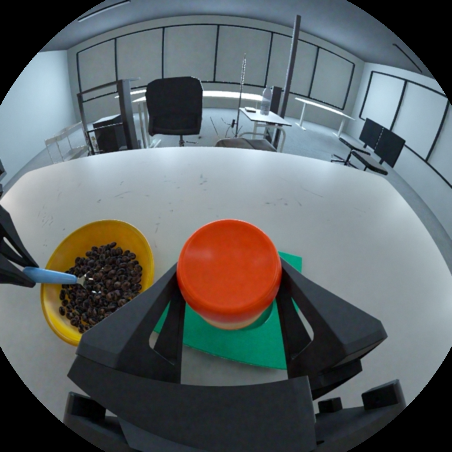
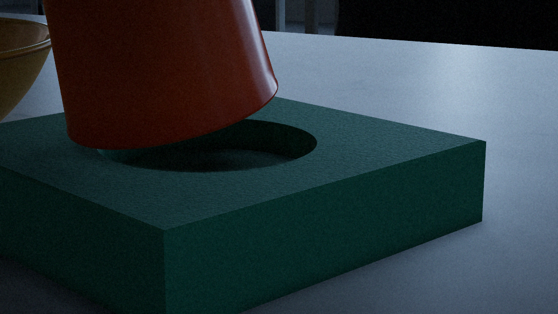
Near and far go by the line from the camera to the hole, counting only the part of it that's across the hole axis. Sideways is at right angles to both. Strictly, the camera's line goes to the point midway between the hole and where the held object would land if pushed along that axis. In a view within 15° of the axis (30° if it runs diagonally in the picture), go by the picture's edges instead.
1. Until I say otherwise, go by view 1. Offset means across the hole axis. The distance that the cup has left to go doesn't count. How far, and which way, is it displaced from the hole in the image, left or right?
12 mm left
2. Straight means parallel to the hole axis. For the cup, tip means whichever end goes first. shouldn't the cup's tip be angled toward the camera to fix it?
yes
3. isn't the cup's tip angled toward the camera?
no
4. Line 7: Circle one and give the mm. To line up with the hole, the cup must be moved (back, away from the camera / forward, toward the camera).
Back, away from the camera, 5 mm
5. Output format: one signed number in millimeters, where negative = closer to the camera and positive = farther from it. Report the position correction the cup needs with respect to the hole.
5
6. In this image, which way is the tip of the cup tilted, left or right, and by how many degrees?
Right, 2 degrees
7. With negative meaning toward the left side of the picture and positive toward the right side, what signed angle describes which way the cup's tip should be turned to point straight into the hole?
-2°
